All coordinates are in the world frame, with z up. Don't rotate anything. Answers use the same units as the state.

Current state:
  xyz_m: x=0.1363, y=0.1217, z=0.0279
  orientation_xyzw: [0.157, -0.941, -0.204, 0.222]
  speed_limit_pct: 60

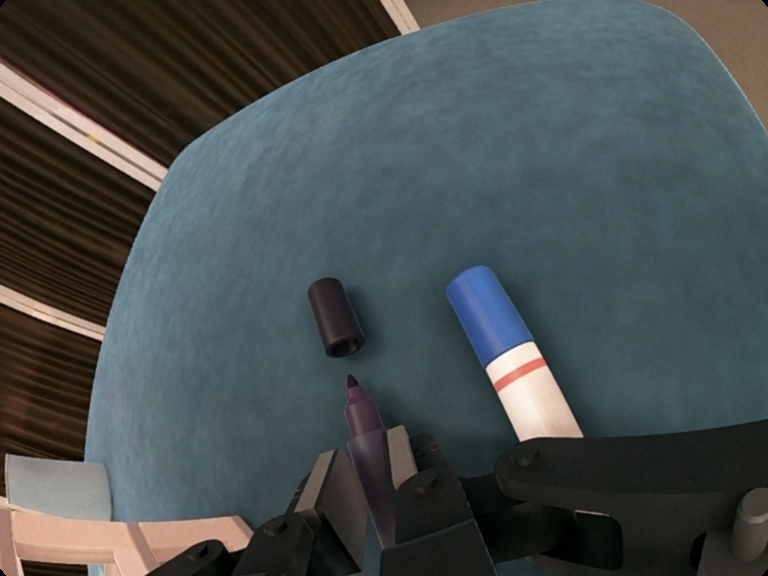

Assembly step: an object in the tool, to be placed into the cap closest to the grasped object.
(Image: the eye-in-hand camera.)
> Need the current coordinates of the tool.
x=0.1363, y=0.1217, z=0.0279
